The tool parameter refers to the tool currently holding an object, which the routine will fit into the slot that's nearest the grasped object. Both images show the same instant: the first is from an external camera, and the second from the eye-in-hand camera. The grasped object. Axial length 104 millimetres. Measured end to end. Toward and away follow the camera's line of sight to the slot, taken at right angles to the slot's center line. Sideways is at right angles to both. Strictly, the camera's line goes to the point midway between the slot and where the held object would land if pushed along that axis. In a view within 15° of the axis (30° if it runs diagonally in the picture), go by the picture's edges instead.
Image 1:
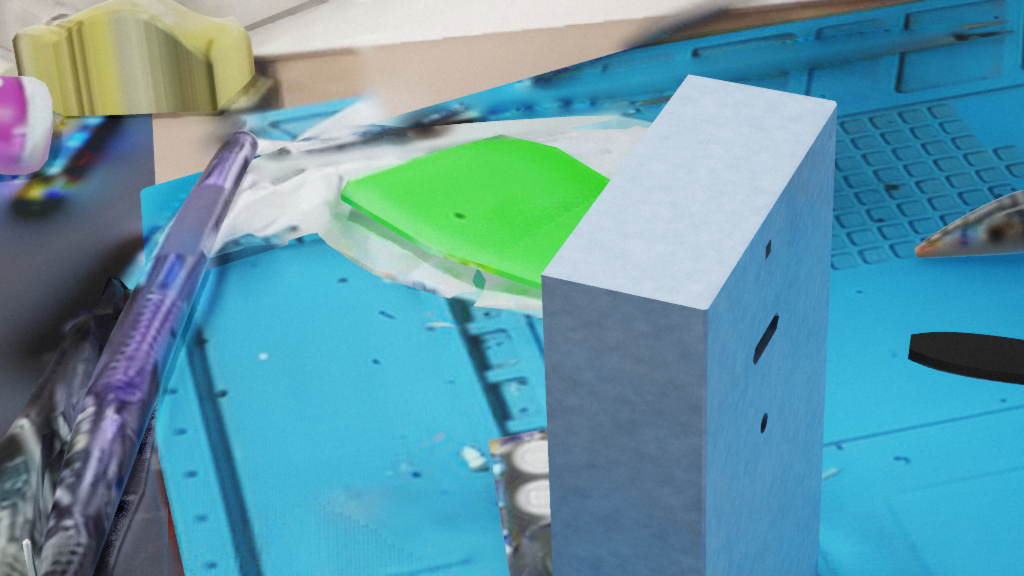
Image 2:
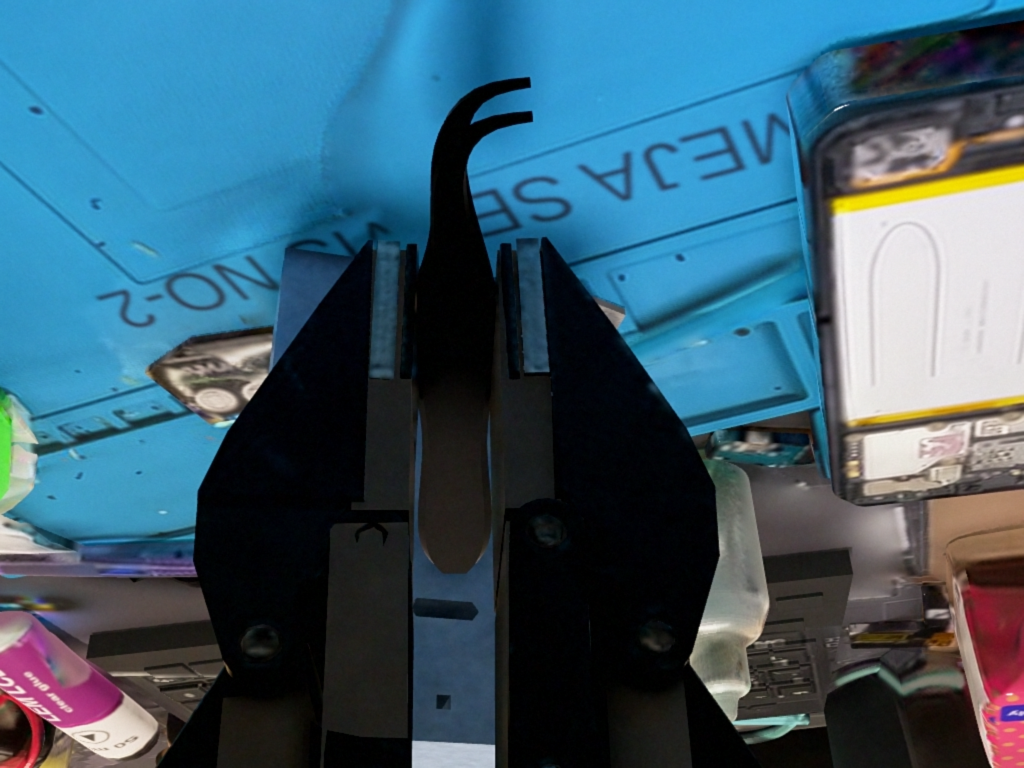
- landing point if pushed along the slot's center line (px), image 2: x=427, y=619
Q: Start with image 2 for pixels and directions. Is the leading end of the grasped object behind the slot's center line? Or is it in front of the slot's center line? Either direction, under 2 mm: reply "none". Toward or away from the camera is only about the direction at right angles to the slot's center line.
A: in front
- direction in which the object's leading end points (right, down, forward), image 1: [-0.98, -0.13, 0.15]
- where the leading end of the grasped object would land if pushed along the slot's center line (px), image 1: x=772, y=317
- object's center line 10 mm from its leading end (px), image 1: x=969, y=354
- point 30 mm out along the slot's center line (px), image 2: x=480, y=543
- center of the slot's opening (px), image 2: x=444, y=609
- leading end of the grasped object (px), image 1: x=909, y=346
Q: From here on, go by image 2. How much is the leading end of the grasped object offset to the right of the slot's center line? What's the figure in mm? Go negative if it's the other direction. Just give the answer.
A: -1.9
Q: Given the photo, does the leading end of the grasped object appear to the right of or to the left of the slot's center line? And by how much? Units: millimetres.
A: 1.9 mm left
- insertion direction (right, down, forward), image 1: [-0.92, -0.20, 0.35]
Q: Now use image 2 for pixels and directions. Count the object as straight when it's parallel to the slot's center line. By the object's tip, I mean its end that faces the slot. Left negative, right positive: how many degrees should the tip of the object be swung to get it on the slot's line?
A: -12°
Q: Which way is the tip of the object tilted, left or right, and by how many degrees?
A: Right, 12 degrees
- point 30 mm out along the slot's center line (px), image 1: x=937, y=376
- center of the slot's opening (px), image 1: x=766, y=338
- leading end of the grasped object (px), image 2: x=454, y=568
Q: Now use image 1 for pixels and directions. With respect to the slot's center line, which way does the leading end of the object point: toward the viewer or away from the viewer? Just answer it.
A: toward
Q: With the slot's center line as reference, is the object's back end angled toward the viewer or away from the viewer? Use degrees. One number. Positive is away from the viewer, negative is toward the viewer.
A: 12
